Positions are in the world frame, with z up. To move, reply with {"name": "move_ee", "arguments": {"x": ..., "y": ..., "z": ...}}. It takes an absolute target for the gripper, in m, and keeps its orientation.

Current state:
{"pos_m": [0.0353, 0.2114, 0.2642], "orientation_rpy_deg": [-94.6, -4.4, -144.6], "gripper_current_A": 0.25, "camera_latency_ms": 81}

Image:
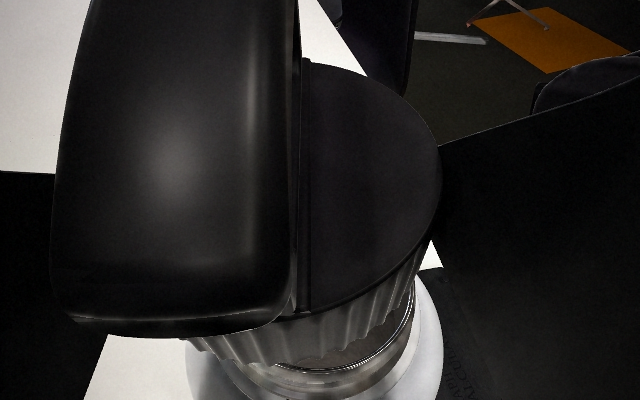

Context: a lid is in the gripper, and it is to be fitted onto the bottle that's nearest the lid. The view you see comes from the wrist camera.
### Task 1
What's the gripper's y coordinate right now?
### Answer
0.2114
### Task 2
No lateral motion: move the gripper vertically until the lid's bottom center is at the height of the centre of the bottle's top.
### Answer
{"name": "move_ee", "arguments": {"x": 0.0353, "y": 0.2114, "z": 0.2375}}
